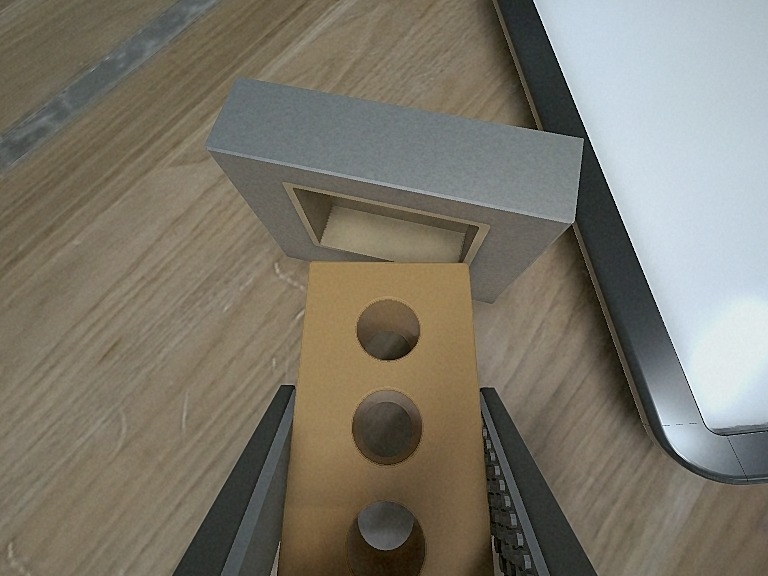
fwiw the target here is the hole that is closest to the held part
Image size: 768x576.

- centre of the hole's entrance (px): [385, 237]
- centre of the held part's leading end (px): [388, 283]
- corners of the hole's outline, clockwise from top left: [291, 186], [480, 226], [456, 275], [319, 244]
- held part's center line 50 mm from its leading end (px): [386, 426]
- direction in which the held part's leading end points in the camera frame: [0.02, -0.92, 0.38]
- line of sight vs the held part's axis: 66.7°
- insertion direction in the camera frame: [0.25, -0.93, 0.28]
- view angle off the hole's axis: 65.7°
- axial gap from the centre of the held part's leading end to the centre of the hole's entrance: 11.4 mm
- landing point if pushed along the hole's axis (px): [395, 256]

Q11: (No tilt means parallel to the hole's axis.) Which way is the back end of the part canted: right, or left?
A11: It's canted right.

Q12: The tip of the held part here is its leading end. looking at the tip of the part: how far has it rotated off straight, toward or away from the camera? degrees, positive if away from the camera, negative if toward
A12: +6.8°

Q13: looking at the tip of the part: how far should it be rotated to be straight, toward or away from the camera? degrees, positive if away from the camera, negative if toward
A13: -6.8°

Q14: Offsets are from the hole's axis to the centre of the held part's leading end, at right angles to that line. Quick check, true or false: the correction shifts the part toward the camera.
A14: True

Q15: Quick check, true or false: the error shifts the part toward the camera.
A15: False

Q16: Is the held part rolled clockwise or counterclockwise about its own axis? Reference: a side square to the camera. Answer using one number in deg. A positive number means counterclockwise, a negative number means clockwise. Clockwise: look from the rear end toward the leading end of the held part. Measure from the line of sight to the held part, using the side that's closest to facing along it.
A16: -0.2
